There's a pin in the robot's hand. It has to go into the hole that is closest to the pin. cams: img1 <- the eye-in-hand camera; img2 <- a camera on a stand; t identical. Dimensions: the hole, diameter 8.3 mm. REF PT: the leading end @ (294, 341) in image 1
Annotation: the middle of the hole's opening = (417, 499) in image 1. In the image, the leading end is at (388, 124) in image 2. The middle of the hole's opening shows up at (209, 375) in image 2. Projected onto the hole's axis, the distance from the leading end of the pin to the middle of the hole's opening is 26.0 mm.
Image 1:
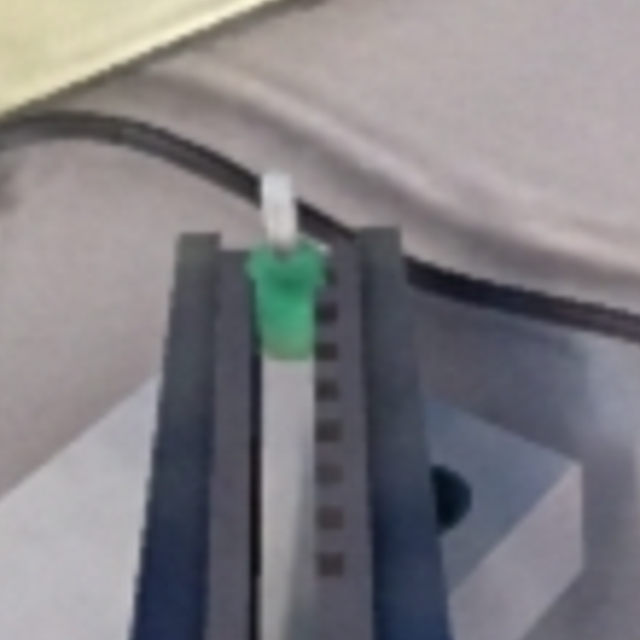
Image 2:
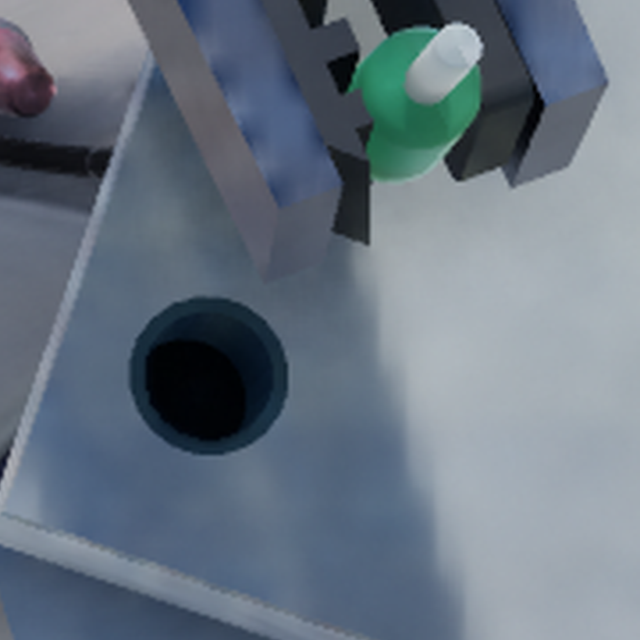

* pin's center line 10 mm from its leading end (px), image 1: (283, 245)
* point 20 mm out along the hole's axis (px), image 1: (401, 336)
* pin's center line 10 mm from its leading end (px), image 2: (429, 79)
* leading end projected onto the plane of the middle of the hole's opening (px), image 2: (298, 226)
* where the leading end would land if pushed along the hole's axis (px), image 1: (324, 560)
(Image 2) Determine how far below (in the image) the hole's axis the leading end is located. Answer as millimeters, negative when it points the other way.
-10
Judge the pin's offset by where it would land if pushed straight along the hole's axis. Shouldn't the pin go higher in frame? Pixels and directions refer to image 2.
No
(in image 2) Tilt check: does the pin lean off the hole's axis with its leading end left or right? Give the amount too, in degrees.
right, 1°
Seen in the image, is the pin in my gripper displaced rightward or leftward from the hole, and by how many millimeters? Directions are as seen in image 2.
Rightward, 6 mm
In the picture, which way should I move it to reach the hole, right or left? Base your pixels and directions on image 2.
left
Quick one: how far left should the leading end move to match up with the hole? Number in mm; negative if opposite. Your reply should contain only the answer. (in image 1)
-9
